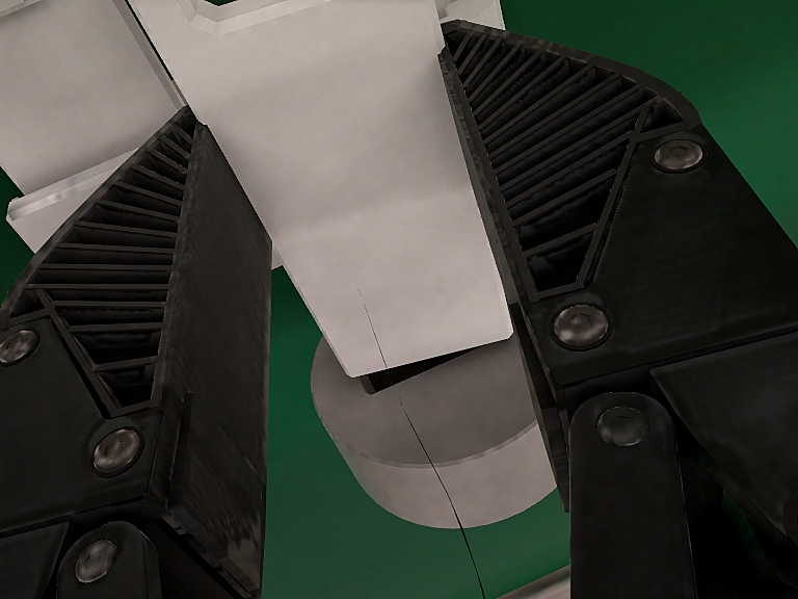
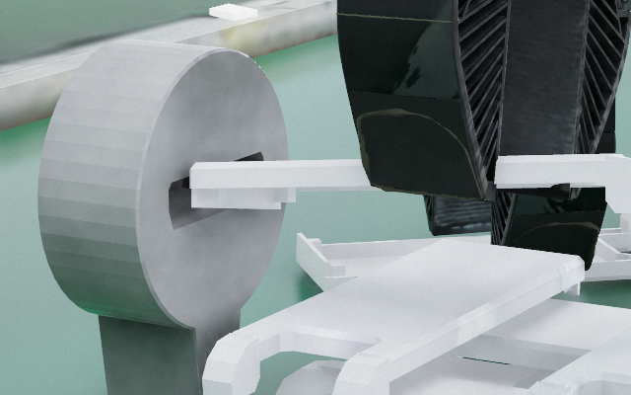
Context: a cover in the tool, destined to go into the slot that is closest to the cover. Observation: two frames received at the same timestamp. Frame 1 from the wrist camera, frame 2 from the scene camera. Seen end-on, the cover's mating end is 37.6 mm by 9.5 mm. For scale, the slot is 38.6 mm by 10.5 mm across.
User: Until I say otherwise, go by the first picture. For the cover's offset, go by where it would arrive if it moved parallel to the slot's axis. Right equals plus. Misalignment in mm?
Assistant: -2.2 mm
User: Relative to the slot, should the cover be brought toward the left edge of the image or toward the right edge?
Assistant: It should be brought toward the right edge.
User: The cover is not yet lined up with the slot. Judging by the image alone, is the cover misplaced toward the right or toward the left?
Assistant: Toward the left
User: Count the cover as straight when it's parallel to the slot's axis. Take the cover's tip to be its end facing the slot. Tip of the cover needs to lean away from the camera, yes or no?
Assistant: No
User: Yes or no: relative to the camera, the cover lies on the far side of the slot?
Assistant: No
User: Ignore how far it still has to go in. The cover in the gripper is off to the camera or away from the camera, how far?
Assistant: To the camera, 0.8 mm.
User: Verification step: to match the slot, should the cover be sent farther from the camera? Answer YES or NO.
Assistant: YES
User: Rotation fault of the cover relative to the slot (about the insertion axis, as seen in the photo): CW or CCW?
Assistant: CW
